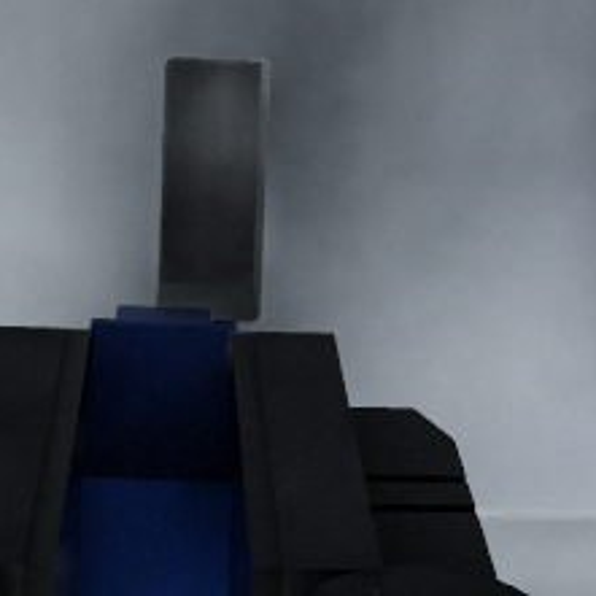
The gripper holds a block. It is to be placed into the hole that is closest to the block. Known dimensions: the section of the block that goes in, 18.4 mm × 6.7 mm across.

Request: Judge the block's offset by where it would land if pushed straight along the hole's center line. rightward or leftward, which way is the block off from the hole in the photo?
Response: leftward
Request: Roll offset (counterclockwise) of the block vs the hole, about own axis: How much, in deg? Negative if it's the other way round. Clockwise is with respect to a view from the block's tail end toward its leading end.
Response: -2
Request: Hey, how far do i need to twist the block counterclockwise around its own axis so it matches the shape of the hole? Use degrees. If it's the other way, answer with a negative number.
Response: 2
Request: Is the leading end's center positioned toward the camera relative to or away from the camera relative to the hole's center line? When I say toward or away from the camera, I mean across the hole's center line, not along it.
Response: away
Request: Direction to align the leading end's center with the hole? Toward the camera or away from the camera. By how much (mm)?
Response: 15.6 mm toward
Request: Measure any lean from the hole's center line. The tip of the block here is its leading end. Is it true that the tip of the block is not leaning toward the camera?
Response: Yes
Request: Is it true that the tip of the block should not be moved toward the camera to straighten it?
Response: No
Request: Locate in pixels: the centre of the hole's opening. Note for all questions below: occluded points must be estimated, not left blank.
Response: [212, 191]
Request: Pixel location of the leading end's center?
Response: [158, 433]
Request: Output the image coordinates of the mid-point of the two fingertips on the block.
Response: [155, 515]
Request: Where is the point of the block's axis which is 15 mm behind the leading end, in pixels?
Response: [156, 501]
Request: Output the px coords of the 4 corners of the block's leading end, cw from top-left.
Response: [117, 305], [212, 309], [199, 560], [105, 557]
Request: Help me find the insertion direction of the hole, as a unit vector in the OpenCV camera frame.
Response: [-0.05, -0.15, 0.99]
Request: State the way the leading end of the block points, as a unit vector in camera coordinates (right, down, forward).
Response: [-0.03, -0.12, 0.99]
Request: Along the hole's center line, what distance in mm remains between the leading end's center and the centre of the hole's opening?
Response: Can't tell exactly from nearly end-on: about 0 to 11 mm. A look from the side would help.
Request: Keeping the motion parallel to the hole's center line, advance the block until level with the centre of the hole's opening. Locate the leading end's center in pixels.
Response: [157, 401]
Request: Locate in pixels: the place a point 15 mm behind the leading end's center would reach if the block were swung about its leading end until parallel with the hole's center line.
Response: [160, 507]
